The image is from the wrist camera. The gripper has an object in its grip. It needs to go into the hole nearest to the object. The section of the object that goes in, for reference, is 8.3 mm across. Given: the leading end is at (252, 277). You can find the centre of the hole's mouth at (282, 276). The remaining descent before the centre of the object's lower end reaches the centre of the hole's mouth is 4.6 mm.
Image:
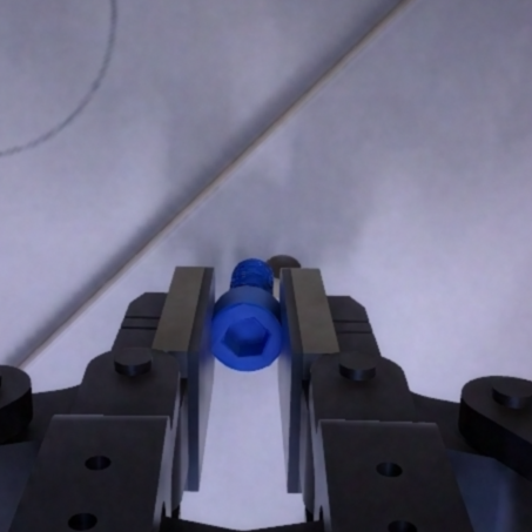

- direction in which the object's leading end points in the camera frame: [0.08, -0.29, 0.95]
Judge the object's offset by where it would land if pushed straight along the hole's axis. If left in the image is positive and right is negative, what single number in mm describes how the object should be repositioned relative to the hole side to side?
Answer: -5.9 mm
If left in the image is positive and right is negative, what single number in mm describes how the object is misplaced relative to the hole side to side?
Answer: +5.9 mm
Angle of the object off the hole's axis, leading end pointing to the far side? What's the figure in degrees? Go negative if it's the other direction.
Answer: -6
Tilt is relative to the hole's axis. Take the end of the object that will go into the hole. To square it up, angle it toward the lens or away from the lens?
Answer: Away from the lens
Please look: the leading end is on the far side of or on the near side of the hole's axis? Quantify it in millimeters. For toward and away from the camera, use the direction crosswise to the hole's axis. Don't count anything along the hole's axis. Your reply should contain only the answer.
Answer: 0.8 mm to the near side
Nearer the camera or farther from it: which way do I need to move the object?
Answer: Farther from it.
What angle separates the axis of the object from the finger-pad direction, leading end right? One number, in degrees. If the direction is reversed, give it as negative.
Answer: 3
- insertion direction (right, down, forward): [0.06, -0.20, 0.98]
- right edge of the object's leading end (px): (274, 278)
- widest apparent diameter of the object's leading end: 42 px
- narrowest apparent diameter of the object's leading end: 39 px
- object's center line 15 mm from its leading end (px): (249, 307)
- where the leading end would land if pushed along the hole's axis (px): (253, 271)
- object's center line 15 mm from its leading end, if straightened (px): (250, 299)
